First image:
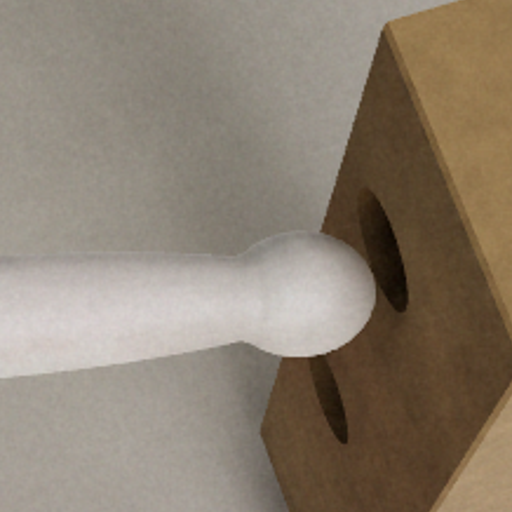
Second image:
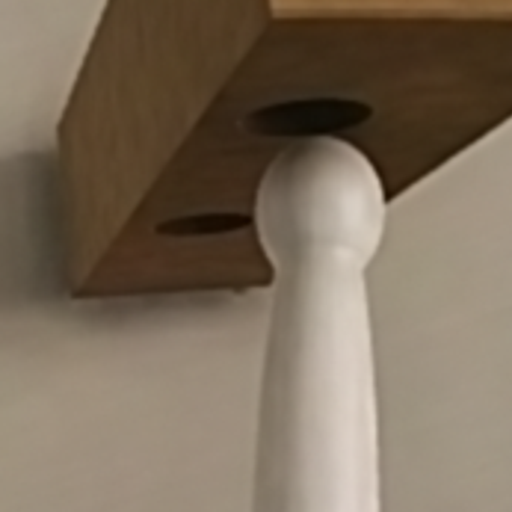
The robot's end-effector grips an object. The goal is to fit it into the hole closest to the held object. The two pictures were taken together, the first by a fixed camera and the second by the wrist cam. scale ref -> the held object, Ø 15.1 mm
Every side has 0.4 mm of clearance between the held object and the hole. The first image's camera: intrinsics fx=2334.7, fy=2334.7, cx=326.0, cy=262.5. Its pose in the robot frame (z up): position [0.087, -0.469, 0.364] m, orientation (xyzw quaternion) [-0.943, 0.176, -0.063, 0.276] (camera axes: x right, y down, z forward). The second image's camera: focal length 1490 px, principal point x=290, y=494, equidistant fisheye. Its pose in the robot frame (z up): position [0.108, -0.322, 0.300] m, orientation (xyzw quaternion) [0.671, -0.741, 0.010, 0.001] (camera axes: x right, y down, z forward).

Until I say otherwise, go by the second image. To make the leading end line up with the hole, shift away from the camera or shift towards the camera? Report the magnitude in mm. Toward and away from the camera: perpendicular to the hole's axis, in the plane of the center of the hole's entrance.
towards, 5.1 mm
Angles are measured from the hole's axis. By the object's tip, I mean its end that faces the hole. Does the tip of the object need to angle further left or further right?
Further left
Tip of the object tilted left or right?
Right
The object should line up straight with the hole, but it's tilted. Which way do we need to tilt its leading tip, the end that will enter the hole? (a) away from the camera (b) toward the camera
b
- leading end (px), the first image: x=372, y=288
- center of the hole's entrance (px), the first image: x=382, y=249
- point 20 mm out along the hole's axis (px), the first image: x=225, y=299
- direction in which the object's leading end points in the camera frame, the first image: [0.94, -0.06, 0.34]
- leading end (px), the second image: x=321, y=142
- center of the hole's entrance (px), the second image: x=305, y=118
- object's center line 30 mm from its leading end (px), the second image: x=316, y=375
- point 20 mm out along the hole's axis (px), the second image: x=322, y=283
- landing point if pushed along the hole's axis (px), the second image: x=319, y=127
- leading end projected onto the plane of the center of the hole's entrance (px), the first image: x=386, y=284
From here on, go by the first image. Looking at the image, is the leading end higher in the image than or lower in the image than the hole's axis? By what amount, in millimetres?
lower, 4.1 mm
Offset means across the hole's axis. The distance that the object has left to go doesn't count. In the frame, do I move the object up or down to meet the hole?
up
